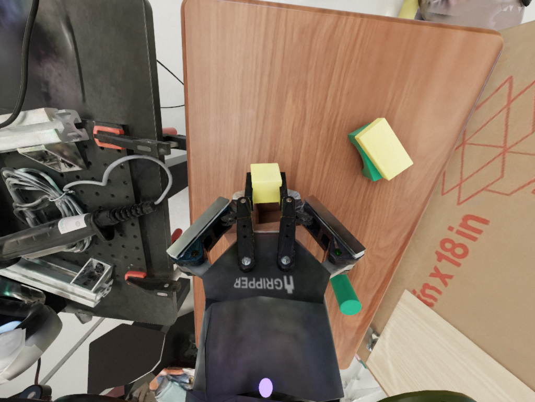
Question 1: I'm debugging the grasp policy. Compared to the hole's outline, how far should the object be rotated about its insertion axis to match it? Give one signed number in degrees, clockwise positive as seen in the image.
5°
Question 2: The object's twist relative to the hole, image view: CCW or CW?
CCW
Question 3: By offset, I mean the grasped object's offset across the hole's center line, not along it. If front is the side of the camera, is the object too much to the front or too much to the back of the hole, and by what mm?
Too much to the back, 7.0 mm.
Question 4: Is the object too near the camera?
No
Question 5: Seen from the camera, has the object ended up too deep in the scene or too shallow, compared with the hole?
Too deep
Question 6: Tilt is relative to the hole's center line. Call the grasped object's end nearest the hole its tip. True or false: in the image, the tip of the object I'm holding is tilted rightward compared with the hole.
False
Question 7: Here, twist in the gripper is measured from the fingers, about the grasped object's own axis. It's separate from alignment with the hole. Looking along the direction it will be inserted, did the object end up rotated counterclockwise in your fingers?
Yes
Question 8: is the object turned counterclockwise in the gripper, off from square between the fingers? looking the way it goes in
yes
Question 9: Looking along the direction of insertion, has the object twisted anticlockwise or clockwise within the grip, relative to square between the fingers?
anticlockwise
